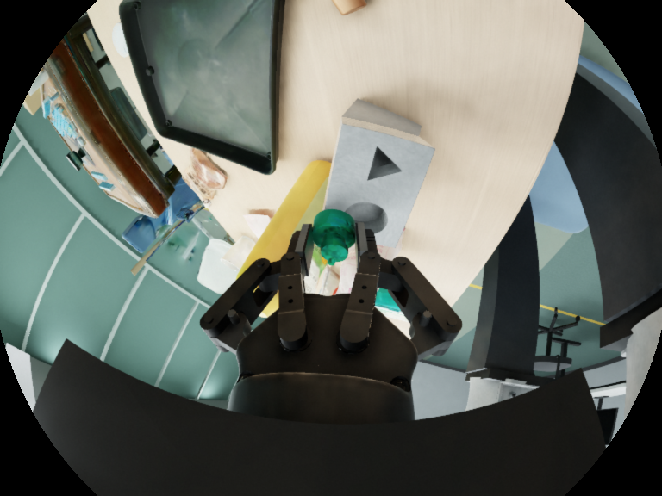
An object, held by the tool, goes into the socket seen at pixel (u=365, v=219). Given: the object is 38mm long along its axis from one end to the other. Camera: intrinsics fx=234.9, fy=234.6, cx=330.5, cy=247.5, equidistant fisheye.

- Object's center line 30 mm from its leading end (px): (334, 247)
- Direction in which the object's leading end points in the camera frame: [0.02, -0.67, 0.74]
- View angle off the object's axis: 37°
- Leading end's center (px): (334, 223)
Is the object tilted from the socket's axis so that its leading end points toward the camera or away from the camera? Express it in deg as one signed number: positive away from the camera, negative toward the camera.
-3
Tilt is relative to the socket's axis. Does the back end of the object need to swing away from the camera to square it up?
No
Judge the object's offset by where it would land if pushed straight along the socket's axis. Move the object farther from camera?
Yes
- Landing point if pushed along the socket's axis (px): (334, 218)
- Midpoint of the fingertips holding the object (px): (333, 237)
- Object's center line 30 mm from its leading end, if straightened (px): (333, 246)
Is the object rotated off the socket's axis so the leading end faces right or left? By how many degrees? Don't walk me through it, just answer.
0°
